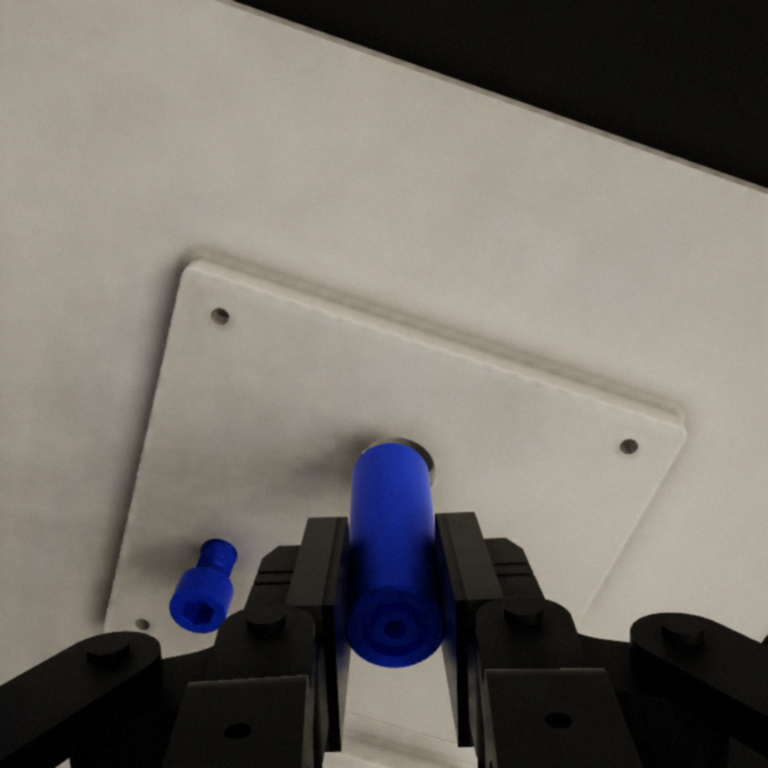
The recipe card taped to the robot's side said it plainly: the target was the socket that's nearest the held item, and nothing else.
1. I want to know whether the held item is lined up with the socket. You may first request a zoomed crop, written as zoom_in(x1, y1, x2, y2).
zoom_in(190, 260, 660, 730)
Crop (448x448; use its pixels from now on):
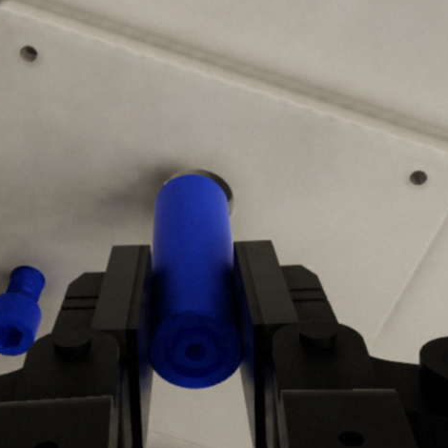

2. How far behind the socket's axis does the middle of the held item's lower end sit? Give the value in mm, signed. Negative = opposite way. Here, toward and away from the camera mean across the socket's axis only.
-5.3

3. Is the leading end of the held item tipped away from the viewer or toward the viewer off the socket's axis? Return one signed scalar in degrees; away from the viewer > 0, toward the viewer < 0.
5

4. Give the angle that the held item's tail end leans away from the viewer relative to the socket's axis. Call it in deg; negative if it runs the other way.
-5

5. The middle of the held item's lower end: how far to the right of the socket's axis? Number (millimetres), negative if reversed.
-1.0

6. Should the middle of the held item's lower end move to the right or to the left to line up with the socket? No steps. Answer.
Right

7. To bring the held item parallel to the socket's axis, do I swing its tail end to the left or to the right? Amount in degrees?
4° left
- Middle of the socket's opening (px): (196, 201)
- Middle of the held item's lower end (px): (191, 206)
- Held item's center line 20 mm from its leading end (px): (192, 256)
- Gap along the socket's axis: 10.1 mm
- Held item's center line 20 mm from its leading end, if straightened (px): (183, 263)
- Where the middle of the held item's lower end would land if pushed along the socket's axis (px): (194, 181)
